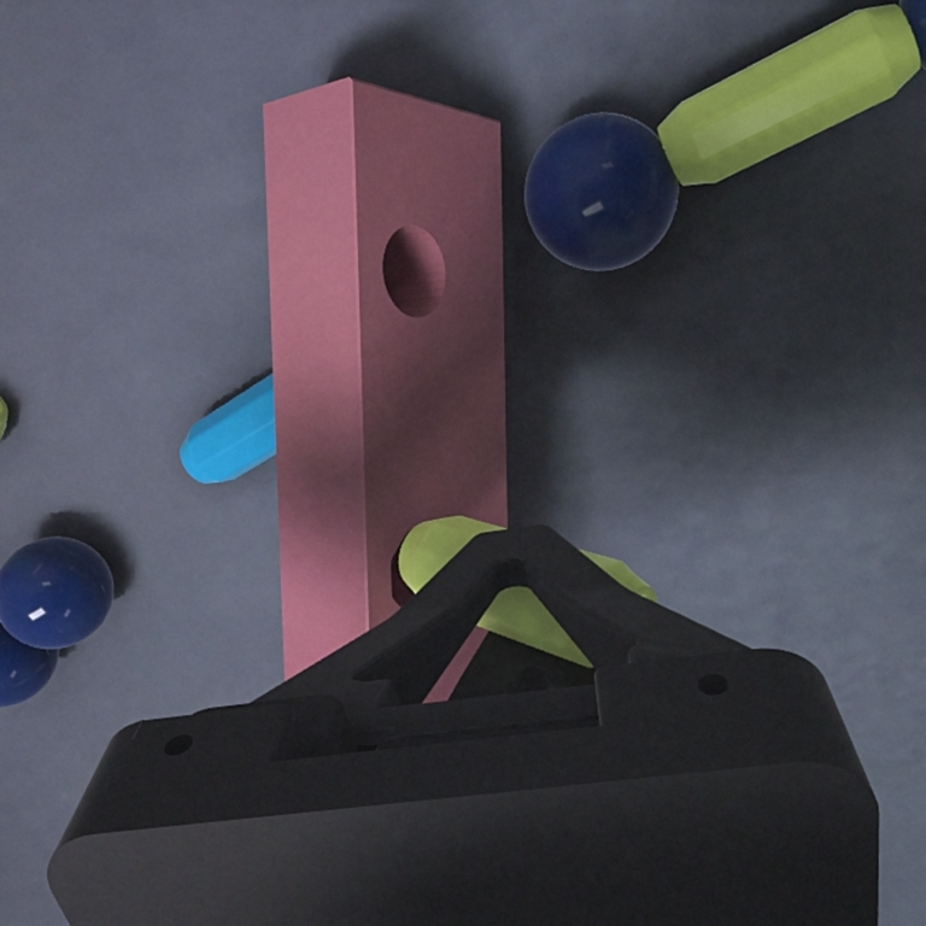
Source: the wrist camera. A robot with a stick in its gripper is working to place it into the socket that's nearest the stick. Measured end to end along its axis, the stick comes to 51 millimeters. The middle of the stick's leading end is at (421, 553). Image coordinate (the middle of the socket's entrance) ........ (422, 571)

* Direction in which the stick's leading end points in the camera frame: [-0.75, -0.18, 0.64]
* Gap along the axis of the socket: 5 mm
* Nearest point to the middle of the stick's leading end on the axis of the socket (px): (441, 574)
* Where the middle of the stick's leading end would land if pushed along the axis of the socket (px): (402, 551)
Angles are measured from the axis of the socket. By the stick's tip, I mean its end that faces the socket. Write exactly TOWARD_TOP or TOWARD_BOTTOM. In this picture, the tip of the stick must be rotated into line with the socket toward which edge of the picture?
TOWARD_BOTTOM
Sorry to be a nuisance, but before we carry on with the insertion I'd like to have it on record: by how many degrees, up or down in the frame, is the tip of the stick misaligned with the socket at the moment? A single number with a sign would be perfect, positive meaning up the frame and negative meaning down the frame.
+8°
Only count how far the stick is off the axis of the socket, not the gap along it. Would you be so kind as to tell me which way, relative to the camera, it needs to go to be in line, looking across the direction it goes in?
Away from the camera
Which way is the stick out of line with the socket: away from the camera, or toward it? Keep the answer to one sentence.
It is out of line toward the camera.
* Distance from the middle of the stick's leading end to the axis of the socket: 8 mm
